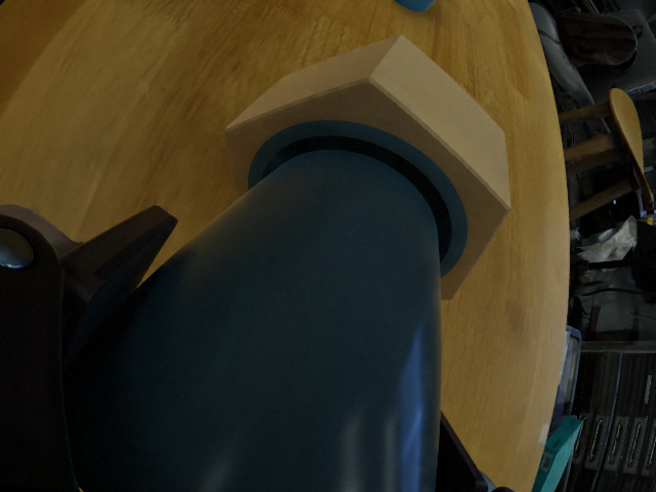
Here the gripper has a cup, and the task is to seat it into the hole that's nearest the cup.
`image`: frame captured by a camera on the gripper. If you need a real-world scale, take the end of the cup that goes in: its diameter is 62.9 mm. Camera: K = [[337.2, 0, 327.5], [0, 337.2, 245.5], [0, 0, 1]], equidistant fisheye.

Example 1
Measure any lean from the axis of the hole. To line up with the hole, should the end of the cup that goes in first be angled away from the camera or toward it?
toward
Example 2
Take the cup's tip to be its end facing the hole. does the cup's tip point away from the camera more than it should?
yes
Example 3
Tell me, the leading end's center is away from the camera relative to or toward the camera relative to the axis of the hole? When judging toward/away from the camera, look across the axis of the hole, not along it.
toward
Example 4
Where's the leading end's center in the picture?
(347,228)
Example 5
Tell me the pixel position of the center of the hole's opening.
(350,223)
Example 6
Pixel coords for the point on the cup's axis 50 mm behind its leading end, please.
(279,376)
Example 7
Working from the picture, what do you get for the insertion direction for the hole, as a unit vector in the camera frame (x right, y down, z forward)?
[0.35, -0.74, 0.58]
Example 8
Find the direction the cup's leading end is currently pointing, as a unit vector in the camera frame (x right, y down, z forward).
[0.33, -0.67, 0.66]
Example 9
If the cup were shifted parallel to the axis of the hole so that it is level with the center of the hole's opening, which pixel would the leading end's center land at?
(351,216)
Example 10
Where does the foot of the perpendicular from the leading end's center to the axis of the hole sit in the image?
(345,234)
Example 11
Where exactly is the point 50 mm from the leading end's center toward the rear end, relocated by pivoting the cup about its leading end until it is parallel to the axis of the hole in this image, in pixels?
(278,381)
